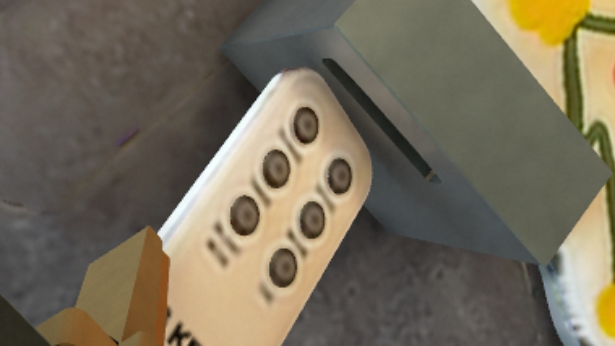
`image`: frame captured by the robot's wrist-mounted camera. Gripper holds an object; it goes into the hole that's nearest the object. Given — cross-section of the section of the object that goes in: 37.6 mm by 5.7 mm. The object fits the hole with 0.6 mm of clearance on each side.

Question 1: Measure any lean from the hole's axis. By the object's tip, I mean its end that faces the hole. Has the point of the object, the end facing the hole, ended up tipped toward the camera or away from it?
Away from it

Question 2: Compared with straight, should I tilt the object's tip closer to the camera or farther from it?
Closer to the camera.

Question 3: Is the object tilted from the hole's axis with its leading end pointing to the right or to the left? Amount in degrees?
left, 6°

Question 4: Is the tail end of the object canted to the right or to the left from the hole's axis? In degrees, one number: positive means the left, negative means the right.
-6

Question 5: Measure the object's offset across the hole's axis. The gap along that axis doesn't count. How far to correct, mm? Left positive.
-8.8 mm

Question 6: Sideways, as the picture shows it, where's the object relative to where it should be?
Too far left

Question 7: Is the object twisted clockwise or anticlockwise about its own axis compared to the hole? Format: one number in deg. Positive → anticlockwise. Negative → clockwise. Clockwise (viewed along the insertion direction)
-13

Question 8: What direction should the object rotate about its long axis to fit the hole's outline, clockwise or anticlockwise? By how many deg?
anticlockwise, 13°

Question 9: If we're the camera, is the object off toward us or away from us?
away from us
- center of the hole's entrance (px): (383, 122)
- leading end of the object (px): (339, 112)
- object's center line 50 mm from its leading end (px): (225, 284)
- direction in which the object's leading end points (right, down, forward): [0.50, -0.64, 0.58]
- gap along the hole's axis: 1.7 mm
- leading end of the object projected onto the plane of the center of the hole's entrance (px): (343, 106)
